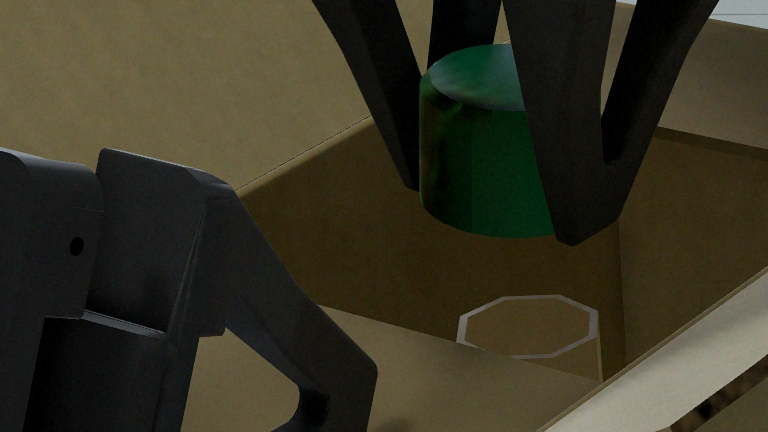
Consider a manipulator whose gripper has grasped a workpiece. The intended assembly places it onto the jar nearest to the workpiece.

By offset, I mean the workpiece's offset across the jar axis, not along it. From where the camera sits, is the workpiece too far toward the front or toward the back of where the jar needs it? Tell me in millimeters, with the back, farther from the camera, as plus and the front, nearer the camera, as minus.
-1 mm
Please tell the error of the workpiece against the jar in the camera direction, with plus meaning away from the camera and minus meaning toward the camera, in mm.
-1 mm
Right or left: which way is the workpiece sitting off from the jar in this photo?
left
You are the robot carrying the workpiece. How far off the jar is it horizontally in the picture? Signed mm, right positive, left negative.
-2 mm
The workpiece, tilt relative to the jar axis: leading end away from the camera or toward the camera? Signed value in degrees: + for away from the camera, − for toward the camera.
+3
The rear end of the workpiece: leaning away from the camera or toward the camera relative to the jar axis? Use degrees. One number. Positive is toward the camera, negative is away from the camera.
+3
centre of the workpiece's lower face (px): [508, 196]
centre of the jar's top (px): [527, 325]
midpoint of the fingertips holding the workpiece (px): [509, 206]
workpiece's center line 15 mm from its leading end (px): [510, 119]
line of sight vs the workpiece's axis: 64°
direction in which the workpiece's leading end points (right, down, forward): [0.00, 0.89, 0.45]
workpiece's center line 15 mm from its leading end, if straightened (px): [503, 117]
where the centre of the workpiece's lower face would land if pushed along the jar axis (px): [518, 328]
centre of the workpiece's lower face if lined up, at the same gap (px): [518, 193]
